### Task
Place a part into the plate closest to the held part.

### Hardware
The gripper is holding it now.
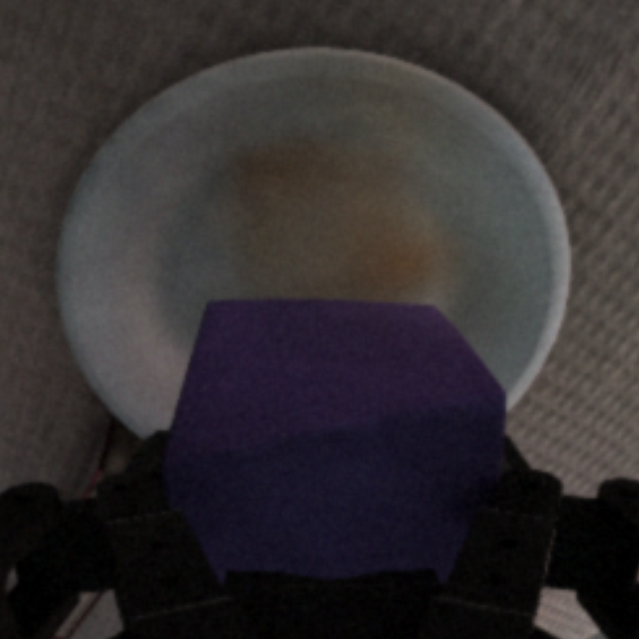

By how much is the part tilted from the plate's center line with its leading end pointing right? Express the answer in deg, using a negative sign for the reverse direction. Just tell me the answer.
1
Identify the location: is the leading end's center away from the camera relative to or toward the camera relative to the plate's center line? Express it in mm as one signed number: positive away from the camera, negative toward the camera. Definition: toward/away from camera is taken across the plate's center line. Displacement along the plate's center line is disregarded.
10.1
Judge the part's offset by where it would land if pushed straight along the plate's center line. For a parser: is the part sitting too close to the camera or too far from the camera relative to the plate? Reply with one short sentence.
It is too far from the camera.
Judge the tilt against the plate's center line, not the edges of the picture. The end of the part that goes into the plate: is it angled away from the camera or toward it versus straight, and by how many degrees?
Away from the camera, 6°
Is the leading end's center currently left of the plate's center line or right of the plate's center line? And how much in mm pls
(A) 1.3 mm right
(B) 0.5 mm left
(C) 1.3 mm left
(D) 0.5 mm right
A
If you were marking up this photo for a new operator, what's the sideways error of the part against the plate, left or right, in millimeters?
Right, 1.3 mm
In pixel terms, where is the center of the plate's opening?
[309, 320]
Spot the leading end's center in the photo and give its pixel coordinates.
[317, 401]
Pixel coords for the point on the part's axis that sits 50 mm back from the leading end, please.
[322, 522]
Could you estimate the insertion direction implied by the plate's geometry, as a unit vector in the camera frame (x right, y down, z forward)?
[-0.01, -0.61, 0.79]
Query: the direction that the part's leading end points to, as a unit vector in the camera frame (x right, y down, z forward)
[0.01, -0.52, 0.85]
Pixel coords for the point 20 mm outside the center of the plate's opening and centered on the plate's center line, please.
[310, 357]
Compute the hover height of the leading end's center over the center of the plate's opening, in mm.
28.7 mm
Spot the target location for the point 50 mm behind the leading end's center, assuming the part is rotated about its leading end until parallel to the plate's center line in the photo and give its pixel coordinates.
[325, 537]
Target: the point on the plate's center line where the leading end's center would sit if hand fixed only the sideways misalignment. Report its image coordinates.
[311, 376]
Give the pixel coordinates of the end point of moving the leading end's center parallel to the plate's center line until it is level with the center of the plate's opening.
[314, 345]
